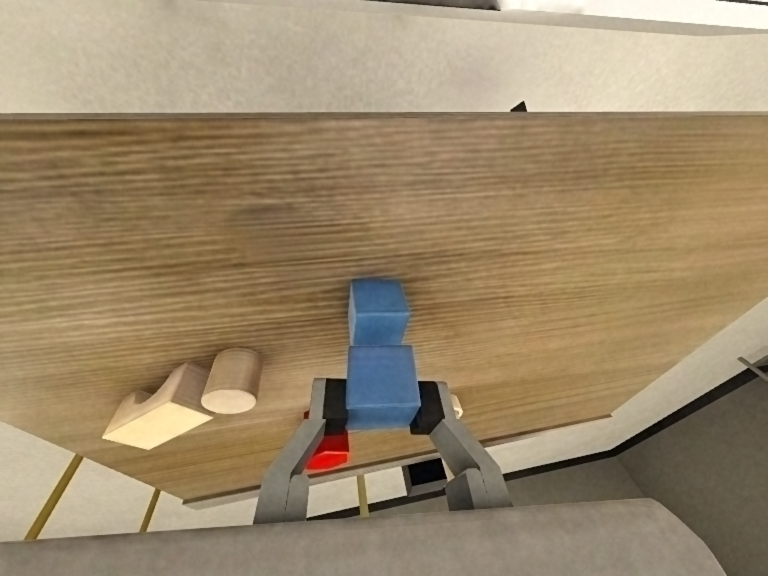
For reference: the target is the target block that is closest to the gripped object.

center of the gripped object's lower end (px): [378, 359]
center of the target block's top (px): [380, 333]
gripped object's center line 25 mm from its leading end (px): [381, 412]
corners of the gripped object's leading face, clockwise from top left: [348, 343], [413, 343], [403, 372], [348, 373]
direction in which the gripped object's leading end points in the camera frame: [-0.06, -0.72, 0.69]
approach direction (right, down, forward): [-0.18, -0.65, 0.74]
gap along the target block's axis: 15.2 mm
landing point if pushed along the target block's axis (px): [373, 334]
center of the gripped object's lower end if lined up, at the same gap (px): [385, 357]
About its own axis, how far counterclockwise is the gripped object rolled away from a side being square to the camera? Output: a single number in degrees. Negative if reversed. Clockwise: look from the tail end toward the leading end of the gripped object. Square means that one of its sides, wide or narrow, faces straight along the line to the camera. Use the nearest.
-6
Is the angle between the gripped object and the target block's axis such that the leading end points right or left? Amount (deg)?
right, 7 degrees
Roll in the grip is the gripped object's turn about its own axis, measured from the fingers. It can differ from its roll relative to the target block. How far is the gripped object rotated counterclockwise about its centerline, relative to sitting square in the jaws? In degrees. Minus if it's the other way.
6
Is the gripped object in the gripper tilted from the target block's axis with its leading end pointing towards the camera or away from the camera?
towards
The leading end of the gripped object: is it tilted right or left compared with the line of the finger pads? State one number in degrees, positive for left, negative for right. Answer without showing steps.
0
